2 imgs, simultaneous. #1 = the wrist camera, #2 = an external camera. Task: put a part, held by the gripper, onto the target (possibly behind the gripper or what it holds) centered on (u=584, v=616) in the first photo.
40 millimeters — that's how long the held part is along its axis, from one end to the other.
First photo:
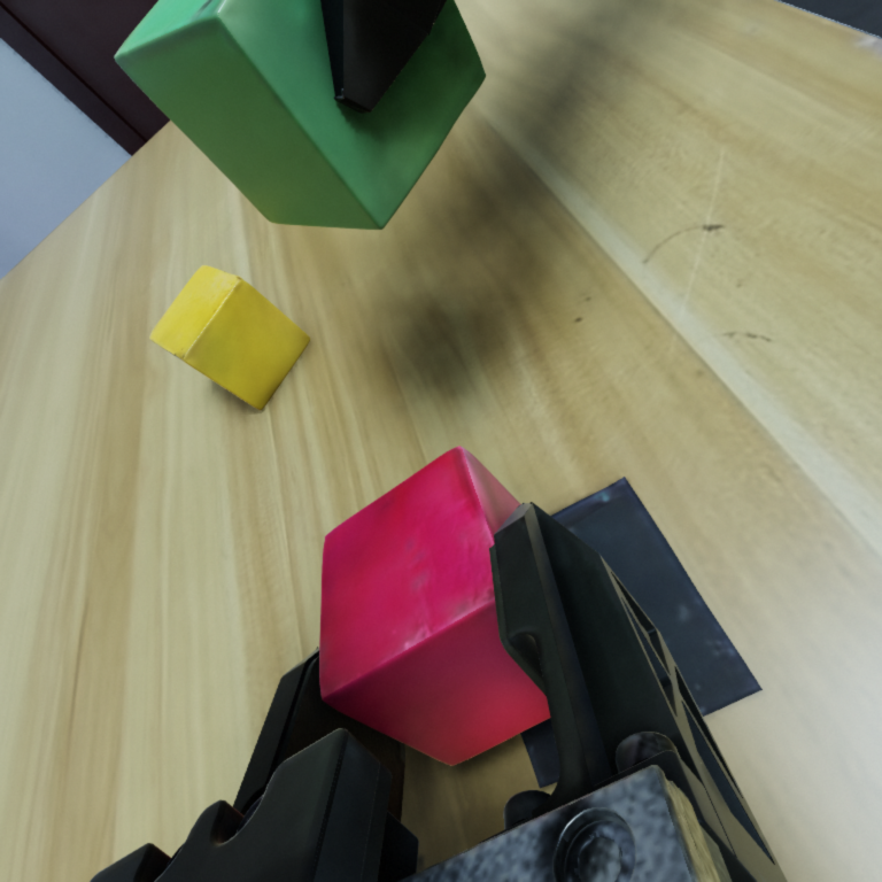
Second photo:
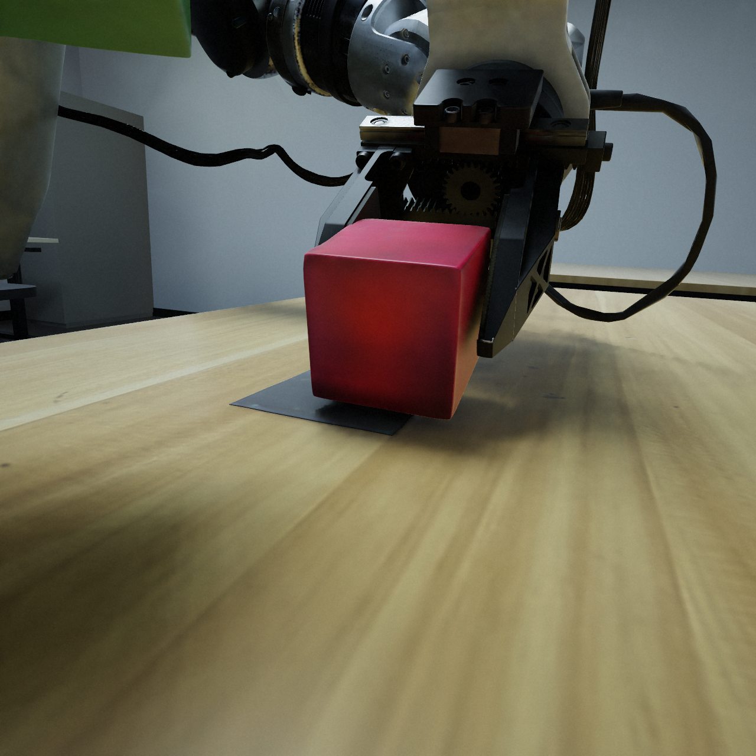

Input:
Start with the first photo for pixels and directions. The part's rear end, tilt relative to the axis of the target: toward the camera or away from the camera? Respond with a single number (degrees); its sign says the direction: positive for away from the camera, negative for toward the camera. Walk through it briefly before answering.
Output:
If it were straight, the part would be seen about 26° from end-on
It's seen about 39° from end-on
Its rear end leans 39 - 26 = 13° away from the camera, so its leading end points toward the camera
=> 13
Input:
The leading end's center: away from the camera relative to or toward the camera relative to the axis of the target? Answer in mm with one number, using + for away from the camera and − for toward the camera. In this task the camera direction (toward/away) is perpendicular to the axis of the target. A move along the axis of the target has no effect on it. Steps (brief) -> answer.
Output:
The first photo: leading end at [508, 643], target at [584, 616]
The second photo: leading end at [401, 375], target at [347, 394]
Let g be the gap along the axis, d the offset away from the first photo's camera, and s the offset downward in the first photo
s ≈ 13.3 mm
In the first photo it looks 10.7 mm out along the axis: 0.35 g + 0.93 d - 0.13 s = 10.7
In the second photo it looks 6.1 mm out along the axis: 0.96 g - 0.27 d + 0.07 s = 6.1
Solving: g = 8.3 mm, d = 10.3 mm
=> 10.3
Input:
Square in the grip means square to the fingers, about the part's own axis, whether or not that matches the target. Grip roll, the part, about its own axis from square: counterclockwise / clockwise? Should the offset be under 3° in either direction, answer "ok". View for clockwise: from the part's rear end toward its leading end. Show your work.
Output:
Across its leading end, its midline runs from [439, 682] to [583, 602]
Square in the fingers, that would run from [439, 682] to [583, 602]
So it's rolled about 0°
=> ok
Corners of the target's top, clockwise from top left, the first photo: [459, 564], [623, 471], [765, 691], [539, 790]
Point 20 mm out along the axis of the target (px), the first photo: [554, 596]
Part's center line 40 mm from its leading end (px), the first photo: [398, 556]
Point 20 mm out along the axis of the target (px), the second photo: [349, 329]
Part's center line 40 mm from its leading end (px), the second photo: [401, 238]
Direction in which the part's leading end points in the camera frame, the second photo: [0.02, 0.87, 0.49]
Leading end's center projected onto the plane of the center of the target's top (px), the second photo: [399, 401]
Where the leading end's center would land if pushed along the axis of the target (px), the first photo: [523, 649]
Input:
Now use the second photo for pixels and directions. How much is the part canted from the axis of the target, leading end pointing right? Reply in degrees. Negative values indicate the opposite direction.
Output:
4
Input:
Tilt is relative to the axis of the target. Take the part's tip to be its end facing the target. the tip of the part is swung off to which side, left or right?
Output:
right
